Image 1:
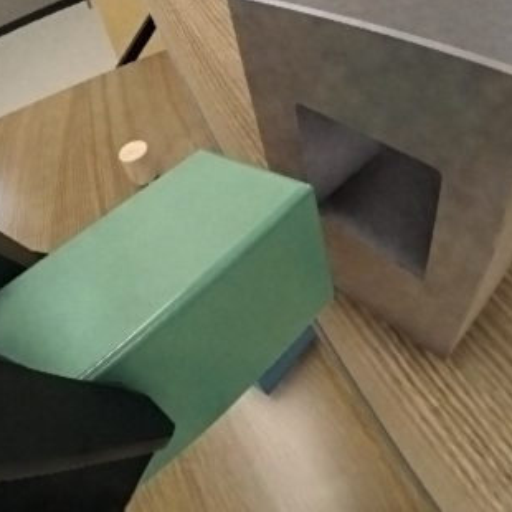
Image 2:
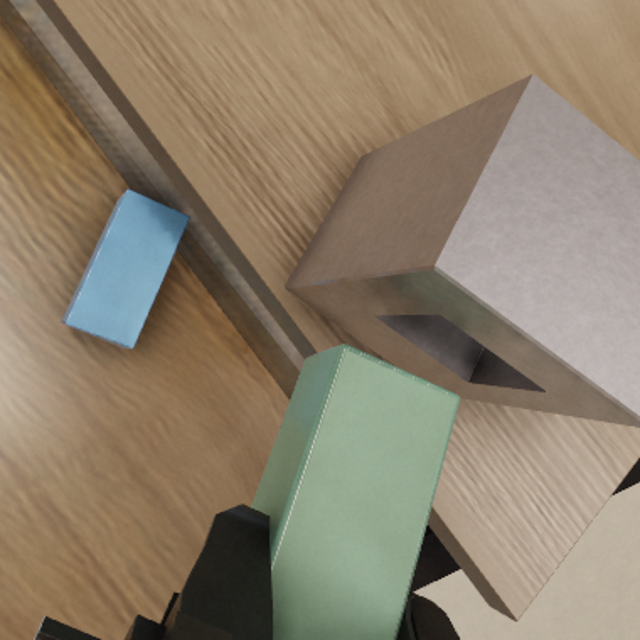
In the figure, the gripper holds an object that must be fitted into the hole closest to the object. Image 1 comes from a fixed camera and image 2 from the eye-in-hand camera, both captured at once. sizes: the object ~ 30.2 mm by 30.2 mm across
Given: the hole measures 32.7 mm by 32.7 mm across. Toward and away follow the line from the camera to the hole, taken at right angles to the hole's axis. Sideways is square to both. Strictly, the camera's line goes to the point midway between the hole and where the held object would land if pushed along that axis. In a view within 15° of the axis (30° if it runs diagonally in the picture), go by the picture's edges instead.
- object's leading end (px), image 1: (268, 220)
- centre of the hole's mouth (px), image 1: (362, 196)
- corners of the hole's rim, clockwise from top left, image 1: (293, 100), (443, 171), (423, 281), (312, 210)
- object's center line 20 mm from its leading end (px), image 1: (197, 283)
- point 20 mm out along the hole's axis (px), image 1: (289, 262)
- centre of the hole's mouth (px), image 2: (455, 351)
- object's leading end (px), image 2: (379, 374)
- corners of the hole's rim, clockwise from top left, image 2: (373, 315), (439, 314), (548, 392), (468, 382)
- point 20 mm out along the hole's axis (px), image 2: (419, 426)
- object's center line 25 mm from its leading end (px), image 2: (345, 480)
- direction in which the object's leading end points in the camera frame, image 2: [0.35, -0.83, 0.43]
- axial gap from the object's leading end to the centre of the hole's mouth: 14.3 mm
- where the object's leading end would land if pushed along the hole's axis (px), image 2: (406, 322)
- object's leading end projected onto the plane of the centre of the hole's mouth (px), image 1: (316, 181)

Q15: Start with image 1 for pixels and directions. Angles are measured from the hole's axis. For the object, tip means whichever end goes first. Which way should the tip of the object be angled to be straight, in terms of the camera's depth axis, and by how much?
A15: Toward the camera, 9°

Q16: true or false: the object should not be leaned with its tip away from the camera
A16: true

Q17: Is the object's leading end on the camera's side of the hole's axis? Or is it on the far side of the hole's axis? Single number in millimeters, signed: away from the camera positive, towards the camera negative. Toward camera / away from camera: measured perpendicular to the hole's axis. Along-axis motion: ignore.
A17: 10.6

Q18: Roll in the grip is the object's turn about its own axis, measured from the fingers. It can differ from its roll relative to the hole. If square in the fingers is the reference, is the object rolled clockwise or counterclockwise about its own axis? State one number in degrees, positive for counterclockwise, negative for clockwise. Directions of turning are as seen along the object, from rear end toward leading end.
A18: 0

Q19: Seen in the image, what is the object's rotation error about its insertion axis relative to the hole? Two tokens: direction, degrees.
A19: anticlockwise 8
